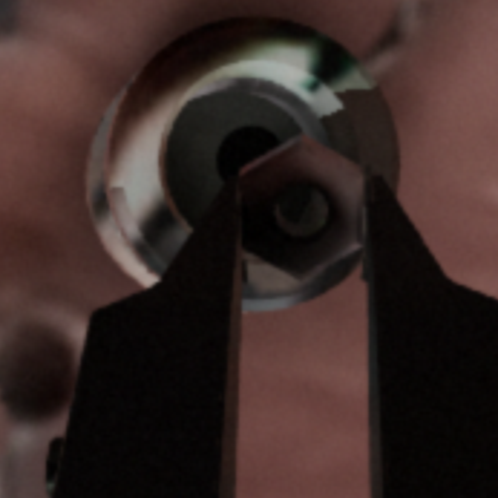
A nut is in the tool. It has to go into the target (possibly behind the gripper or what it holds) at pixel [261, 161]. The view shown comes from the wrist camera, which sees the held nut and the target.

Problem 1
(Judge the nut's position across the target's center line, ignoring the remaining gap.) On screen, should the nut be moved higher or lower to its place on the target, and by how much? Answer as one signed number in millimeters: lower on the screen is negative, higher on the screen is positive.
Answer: +5 mm
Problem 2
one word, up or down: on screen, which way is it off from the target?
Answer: down
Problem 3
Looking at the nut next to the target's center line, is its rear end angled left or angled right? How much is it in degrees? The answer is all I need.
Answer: 12.1 degrees left
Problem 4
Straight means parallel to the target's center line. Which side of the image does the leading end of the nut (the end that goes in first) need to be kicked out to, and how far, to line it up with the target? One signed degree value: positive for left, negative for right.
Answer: 12.1°
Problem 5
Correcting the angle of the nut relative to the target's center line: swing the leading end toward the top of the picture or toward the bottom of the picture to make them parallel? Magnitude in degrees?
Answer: 9.1 degrees down
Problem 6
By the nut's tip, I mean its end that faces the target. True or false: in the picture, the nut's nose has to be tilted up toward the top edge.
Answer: False
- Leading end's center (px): [301, 199]
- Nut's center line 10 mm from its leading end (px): [301, 211]
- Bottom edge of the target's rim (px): [260, 261]
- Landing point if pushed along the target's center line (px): [283, 200]
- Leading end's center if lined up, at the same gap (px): [278, 156]
